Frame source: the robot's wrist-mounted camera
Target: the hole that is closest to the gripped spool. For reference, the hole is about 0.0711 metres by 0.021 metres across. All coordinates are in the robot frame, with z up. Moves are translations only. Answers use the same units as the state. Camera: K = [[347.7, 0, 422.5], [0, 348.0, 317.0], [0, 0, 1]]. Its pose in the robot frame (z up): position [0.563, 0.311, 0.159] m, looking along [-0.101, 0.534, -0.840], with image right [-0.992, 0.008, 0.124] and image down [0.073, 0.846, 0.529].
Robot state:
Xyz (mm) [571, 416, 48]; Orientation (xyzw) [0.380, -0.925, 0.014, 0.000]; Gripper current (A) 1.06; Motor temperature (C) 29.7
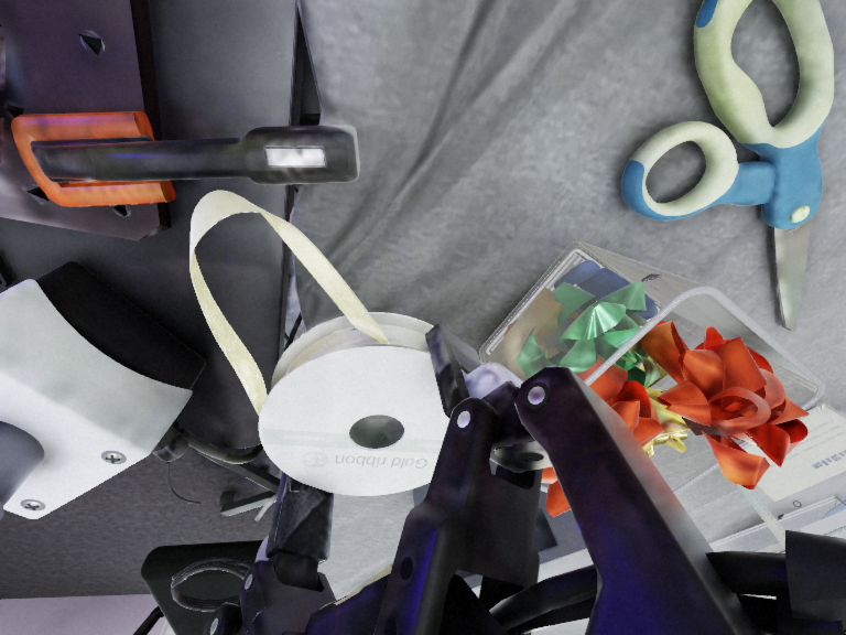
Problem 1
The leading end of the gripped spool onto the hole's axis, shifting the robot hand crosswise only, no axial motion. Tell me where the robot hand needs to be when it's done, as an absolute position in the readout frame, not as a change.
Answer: [570, 415, 50]
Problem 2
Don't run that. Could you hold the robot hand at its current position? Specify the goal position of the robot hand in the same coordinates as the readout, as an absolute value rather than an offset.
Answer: [571, 416, 48]
